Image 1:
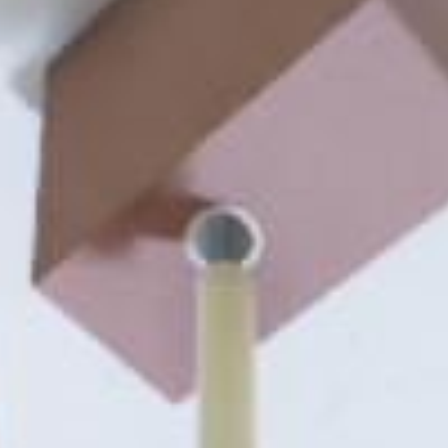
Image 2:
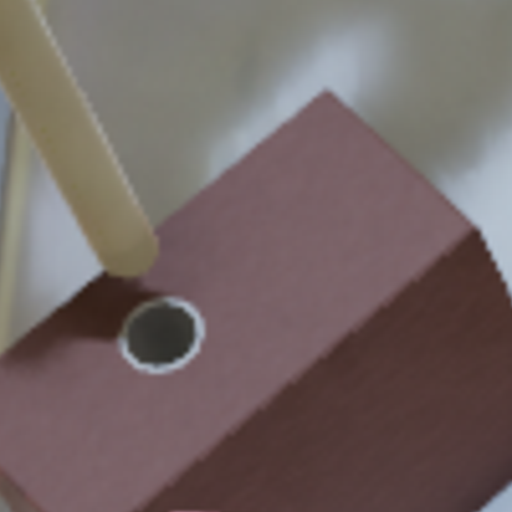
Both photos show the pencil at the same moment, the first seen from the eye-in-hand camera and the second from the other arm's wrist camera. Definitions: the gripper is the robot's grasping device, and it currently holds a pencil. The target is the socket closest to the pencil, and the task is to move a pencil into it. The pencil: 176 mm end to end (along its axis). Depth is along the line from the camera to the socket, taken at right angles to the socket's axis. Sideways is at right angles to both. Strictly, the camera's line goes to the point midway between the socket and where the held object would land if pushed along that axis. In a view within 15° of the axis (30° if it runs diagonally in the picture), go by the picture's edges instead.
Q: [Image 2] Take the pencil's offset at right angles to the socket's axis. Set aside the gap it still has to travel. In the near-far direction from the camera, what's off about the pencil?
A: It's too far from the camera.

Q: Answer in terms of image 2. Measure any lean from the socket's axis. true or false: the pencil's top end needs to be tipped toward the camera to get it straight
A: true

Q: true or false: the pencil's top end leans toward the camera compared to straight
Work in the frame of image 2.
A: false

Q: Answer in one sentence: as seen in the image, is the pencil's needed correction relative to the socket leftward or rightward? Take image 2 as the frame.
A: Its needed correction is leftward.

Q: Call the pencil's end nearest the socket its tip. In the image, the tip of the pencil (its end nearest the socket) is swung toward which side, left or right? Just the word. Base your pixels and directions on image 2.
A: left
